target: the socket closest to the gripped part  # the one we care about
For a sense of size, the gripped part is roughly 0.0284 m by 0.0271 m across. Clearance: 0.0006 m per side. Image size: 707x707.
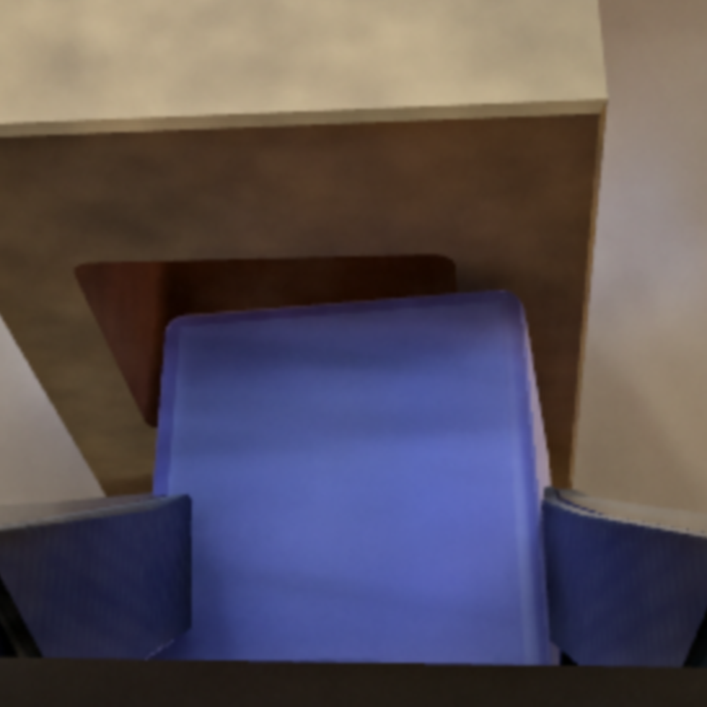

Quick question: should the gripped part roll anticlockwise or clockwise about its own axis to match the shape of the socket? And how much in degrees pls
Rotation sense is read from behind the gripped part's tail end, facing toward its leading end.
clockwise, 5.0°
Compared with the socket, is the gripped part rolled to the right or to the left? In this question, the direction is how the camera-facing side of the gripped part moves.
left
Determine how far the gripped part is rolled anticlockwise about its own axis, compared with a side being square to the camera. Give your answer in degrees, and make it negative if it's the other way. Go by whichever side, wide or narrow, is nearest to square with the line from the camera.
9.2
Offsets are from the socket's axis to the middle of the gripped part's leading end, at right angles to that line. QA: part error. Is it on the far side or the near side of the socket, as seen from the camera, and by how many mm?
Far side, 3 mm
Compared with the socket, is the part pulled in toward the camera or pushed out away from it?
Pushed out
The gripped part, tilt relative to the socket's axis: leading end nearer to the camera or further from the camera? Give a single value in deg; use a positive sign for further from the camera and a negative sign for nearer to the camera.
1.3
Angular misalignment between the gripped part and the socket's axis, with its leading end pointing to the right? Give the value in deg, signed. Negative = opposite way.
-1.0
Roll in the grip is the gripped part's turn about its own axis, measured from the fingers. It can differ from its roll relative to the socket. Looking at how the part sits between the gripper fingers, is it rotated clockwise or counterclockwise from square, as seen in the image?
Counterclockwise
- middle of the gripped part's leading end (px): [367, 382]
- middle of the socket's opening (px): [283, 351]
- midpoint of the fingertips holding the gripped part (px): [361, 572]
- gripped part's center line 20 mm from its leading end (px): [369, 625]
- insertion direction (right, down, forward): [0.06, -0.83, 0.56]
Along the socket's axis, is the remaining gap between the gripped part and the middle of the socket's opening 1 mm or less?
yes
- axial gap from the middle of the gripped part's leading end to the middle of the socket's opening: 1 mm
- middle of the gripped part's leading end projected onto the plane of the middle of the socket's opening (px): [367, 373]
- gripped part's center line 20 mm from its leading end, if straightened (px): [365, 627]
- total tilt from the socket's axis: 1.6°
